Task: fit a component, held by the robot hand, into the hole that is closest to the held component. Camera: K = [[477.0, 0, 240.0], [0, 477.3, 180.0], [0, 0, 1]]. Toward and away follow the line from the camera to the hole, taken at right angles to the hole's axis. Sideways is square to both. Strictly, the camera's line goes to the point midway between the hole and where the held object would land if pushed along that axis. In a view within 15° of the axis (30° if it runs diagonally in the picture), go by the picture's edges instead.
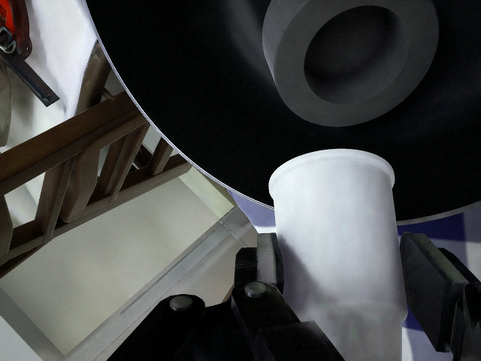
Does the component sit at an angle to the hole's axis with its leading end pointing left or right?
right

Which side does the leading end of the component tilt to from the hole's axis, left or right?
right

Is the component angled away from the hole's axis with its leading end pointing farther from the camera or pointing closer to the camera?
closer

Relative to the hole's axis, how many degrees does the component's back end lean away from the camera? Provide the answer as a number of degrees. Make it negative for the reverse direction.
12

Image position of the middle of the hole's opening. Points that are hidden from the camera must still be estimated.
[356, 58]

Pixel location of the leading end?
[330, 182]

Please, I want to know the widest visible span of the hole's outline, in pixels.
114 px

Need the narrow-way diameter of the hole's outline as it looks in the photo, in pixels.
88 px

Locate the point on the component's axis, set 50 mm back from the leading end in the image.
[344, 319]

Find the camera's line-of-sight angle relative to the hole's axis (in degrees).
35°

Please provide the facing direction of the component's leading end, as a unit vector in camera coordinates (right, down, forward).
[0.00, -0.87, 0.50]

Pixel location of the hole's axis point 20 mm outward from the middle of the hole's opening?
[371, 80]

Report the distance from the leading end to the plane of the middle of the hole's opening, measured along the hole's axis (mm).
70.7 mm

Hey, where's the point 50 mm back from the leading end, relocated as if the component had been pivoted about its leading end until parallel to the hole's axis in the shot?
[377, 296]

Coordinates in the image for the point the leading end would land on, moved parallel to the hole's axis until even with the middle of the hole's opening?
[288, 82]

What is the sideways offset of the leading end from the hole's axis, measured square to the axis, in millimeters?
33.5 mm
